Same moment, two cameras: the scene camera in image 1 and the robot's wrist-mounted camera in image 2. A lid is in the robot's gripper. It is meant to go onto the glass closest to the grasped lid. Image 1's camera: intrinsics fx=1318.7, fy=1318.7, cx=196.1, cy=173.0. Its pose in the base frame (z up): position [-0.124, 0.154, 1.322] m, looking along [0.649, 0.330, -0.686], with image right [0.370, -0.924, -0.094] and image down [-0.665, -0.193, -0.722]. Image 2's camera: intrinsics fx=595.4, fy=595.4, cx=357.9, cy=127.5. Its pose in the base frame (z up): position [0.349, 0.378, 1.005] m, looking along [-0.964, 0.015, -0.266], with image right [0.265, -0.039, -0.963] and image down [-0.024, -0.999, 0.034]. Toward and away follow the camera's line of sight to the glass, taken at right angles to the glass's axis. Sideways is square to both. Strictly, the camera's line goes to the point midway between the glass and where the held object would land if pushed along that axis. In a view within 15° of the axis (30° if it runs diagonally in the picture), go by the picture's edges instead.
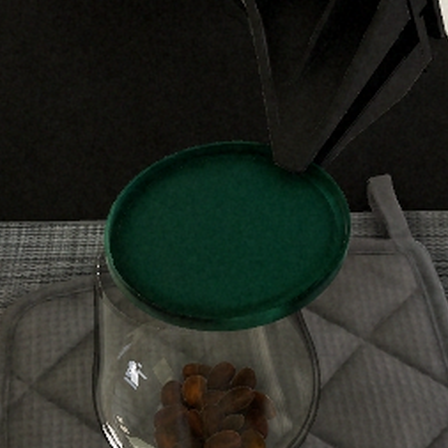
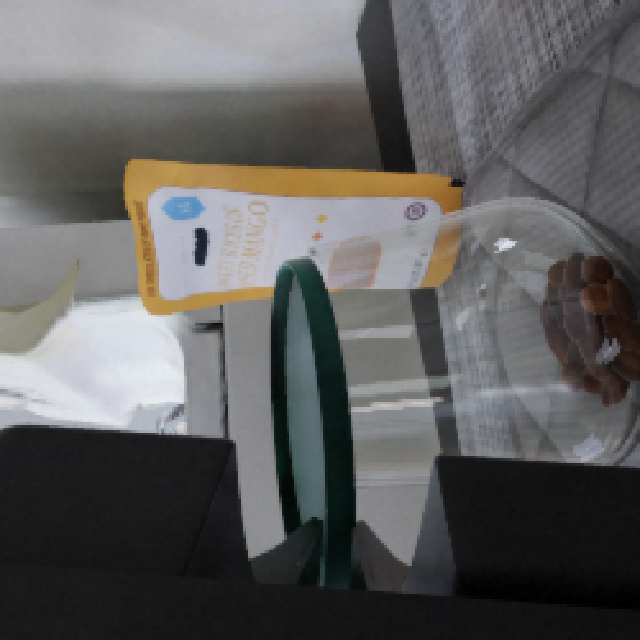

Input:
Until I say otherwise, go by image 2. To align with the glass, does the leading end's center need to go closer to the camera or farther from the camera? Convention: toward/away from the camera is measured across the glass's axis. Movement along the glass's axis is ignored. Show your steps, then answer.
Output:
Image 2: leading end at [313, 414], glass at [318, 360]
Image 1: leading end at [226, 236], glass at [187, 258]
Let g be the gap along the axis, d the offset away from image 2's camera, and s the offset downward in image 2
s ≈ 14.7 mm
In image 2 it looks 2.8 mm out along the axis: 0.98 g + 0.17 d - 0.01 s = 2.8
In image 1 it looks 6.1 mm out along the axis: 0.68 g - 0.73 d - 0.07 s = 6.1
Solving: g = 4.0 mm, d = -6.0 mm
Answer: farther
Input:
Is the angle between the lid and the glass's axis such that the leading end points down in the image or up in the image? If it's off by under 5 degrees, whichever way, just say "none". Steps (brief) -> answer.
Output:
Leading end at [313, 414]
10 mm back along its center line: [279, 419]
If it were straight, that would be at [279, 420]
The difference has a component of 0.7 px up in the image
At about 3.88 px/mm, that's 0.7 / 3.88 = 0.2 mm
Its tail end leans asin(0.2 / 10) = 1° that way, so its leading end points down in the image
Answer: none
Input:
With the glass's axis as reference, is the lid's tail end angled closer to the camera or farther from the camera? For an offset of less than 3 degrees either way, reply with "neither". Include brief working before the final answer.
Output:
If it were straight, the lid would be seen about 81° from end-on
It's seen about 80° from end-on
Its tail end leans 81 - 80 = 1° closer to the camera, so its leading end points farther from the camera
Answer: neither
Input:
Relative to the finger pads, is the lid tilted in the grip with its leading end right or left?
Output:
right
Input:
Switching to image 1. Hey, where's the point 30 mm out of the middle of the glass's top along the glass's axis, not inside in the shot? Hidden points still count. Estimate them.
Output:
[179, 200]
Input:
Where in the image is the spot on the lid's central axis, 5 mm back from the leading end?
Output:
[225, 226]
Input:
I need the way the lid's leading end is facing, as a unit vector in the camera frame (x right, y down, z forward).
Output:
[0.11, 0.73, 0.67]
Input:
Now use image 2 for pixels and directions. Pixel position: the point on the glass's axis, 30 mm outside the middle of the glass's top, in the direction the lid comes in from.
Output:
[218, 374]
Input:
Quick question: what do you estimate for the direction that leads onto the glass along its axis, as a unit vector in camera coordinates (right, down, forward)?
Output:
[0.96, -0.03, 0.27]
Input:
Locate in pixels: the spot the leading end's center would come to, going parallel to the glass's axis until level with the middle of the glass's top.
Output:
[327, 412]
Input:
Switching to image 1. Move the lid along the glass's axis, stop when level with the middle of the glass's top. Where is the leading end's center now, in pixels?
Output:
[227, 243]
